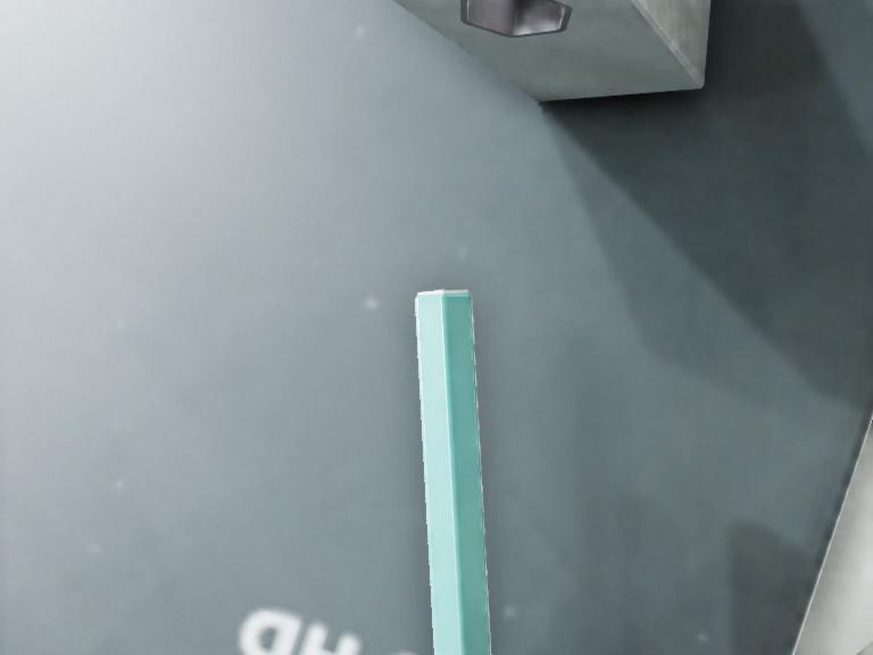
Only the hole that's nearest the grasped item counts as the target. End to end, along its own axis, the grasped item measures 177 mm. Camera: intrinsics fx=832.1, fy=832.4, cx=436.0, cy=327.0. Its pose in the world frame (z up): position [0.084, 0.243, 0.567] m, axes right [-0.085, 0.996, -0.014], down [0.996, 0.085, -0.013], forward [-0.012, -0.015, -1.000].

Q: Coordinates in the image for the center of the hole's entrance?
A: (514, 15)

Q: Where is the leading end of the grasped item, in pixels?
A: (443, 289)

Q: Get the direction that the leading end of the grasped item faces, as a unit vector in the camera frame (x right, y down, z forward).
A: [-0.05, -1.00, -0.01]

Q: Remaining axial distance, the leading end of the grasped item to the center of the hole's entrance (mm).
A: 32.9 mm

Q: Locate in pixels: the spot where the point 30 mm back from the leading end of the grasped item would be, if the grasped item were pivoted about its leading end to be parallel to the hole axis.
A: (421, 539)

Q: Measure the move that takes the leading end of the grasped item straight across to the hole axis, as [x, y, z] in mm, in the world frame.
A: [0.0, 5.7, 2.2]

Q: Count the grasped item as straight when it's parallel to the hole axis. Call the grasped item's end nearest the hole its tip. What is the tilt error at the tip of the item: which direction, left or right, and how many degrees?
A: Left, 8°

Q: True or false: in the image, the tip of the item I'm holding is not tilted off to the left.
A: False

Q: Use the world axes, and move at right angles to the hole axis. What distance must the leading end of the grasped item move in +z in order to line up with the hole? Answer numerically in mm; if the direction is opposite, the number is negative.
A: 2.2

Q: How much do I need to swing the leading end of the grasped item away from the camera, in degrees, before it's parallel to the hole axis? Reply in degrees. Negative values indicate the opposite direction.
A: 2

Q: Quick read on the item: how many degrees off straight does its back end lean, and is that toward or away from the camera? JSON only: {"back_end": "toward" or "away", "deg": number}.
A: {"back_end": "away", "deg": 2}

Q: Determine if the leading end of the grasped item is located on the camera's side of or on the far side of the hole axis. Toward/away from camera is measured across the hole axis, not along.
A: Far side

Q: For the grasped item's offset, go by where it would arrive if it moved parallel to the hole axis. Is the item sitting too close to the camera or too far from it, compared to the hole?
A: Too far

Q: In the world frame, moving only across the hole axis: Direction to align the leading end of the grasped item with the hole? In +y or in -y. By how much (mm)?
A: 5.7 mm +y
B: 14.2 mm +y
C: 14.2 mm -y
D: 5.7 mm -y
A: A

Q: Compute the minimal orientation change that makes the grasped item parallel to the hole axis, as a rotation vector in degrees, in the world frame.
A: [0, -1, -8]

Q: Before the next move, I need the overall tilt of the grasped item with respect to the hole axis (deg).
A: 8°
